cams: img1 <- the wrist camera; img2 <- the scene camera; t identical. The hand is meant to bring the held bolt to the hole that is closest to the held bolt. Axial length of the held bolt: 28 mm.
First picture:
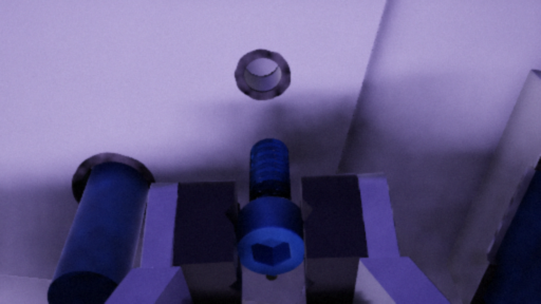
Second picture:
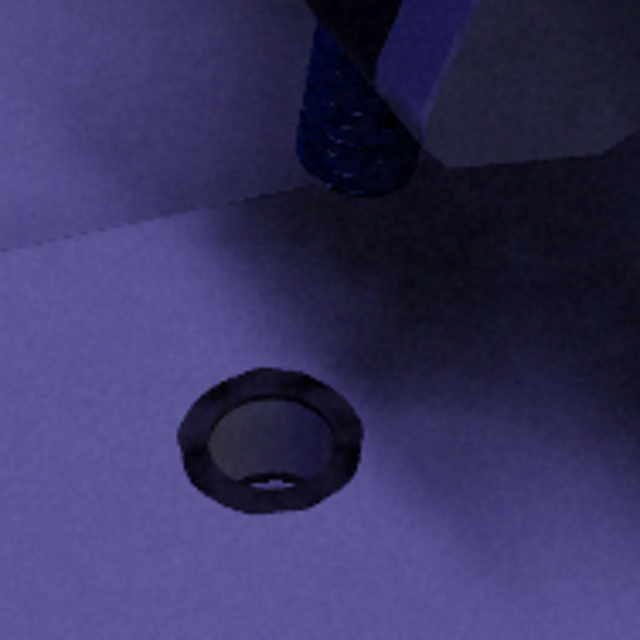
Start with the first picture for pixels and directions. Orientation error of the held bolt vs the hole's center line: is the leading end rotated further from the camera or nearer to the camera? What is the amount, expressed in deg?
7 degrees nearer
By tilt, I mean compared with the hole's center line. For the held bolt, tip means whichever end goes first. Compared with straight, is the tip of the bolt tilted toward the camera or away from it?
The tip is tilted 7° toward the camera.
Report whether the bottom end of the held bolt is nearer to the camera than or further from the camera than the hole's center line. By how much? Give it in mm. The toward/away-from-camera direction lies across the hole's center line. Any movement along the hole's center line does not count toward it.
6.7 mm further
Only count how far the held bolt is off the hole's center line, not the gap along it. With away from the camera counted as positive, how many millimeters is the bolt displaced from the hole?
6.7 mm
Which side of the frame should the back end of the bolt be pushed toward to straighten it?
Right
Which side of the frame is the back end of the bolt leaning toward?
Left
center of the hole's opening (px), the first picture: x=262, y=75
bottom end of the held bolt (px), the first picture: x=269, y=151
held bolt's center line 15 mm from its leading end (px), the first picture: x=270, y=201
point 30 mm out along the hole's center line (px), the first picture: x=268, y=138
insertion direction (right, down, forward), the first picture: [-0.05, -0.51, 0.86]
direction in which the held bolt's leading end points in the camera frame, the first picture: [-0.02, -0.62, 0.78]
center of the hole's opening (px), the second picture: x=271, y=440
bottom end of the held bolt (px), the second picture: x=355, y=159
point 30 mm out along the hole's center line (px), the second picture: x=263, y=124
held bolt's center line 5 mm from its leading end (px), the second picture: x=366, y=100
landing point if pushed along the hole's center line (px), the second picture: x=352, y=402
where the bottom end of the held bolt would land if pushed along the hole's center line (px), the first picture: x=264, y=101
